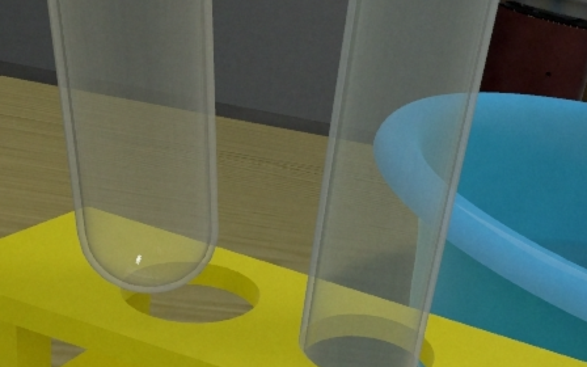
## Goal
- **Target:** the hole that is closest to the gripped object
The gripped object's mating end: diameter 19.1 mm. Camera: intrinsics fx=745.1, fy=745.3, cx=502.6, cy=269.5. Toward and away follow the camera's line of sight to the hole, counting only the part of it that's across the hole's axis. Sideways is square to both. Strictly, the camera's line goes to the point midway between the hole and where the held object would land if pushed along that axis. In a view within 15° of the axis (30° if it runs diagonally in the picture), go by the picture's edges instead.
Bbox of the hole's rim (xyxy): [120, 261, 260, 323]
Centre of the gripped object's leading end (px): (154, 284)
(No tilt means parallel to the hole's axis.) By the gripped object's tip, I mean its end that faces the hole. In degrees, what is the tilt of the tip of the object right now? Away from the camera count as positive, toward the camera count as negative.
+3°
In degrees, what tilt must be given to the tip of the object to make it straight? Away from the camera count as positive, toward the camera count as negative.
-3°
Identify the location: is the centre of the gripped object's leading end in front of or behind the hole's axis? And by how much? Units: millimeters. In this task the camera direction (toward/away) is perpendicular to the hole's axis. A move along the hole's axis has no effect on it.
In front, 3.2 mm
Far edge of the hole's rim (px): (193, 261)
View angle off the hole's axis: 62 degrees
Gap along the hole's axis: 2.4 mm
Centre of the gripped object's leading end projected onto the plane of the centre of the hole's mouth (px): (153, 297)
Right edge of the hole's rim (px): (260, 293)
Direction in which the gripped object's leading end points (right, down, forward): [-0.15, 0.87, 0.47]
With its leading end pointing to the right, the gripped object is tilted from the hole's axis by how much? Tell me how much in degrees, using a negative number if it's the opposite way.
6
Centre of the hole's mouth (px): (192, 290)
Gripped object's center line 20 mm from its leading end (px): (145, 167)
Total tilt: 7 degrees
